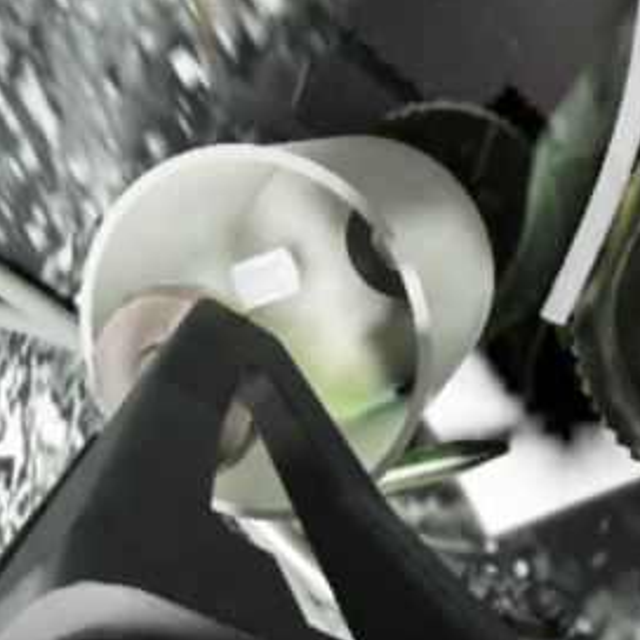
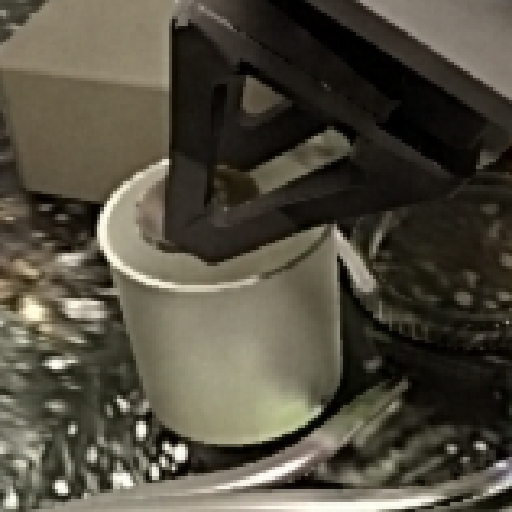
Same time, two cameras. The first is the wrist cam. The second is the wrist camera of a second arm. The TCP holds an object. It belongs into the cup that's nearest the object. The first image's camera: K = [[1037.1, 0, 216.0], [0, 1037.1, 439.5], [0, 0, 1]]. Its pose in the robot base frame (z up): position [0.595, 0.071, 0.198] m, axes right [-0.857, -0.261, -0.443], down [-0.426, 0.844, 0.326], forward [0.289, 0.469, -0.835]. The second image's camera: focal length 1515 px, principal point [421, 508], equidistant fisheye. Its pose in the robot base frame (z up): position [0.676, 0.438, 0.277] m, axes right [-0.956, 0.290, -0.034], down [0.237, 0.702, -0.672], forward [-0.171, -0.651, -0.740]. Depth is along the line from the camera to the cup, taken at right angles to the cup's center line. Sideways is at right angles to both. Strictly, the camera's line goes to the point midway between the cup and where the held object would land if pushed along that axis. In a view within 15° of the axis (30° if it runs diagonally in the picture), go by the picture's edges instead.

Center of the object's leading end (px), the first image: [188, 377]
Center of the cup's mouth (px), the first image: [242, 343]
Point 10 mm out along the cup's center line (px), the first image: [213, 360]
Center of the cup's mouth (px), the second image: [218, 213]
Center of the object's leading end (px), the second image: [200, 217]
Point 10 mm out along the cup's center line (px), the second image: [213, 181]
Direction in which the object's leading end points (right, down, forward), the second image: [0.07, 0.67, 0.74]
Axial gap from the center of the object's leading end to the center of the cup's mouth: 5.1 mm
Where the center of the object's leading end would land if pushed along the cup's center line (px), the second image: [202, 234]
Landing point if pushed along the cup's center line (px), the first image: [203, 368]

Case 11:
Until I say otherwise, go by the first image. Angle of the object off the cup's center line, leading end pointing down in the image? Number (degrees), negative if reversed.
2

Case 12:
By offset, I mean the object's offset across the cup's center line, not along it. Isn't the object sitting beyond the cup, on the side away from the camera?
Yes

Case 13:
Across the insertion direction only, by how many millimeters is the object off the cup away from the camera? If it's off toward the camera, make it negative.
+8.6 mm

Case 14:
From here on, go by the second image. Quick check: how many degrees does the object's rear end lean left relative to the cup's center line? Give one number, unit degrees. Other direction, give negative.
2

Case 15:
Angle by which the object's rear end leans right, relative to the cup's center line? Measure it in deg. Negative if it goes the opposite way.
-2
